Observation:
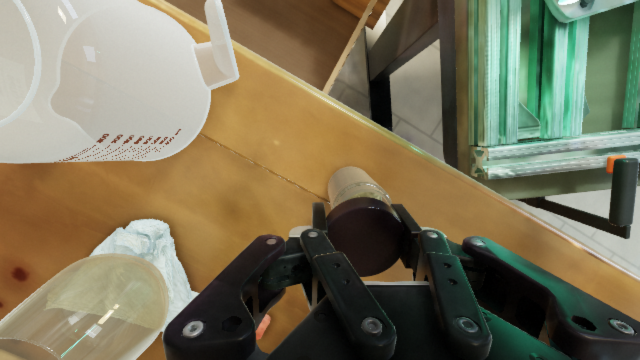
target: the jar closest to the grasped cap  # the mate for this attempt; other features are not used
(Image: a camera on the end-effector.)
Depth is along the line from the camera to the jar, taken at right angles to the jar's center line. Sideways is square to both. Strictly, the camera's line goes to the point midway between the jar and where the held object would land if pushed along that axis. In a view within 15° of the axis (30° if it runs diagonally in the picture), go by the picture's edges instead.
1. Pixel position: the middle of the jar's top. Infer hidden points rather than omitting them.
x=365, y=218
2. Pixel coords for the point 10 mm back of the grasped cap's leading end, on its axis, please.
x=363, y=242
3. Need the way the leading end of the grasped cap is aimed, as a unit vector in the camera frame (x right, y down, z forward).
[-0.03, -0.37, 0.93]
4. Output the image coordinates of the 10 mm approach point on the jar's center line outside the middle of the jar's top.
x=368, y=223
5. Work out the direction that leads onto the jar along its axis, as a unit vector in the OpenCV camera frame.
[-0.02, -0.19, 0.98]
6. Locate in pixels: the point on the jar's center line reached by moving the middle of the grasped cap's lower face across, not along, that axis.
x=372, y=229
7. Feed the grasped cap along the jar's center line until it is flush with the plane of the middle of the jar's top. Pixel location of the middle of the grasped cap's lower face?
x=355, y=220
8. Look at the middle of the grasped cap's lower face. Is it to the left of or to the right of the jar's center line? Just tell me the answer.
Left
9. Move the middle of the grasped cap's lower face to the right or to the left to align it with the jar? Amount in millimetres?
Right, 6.4 mm
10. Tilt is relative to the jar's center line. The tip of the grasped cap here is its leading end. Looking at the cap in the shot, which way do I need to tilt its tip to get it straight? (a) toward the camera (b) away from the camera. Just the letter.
b
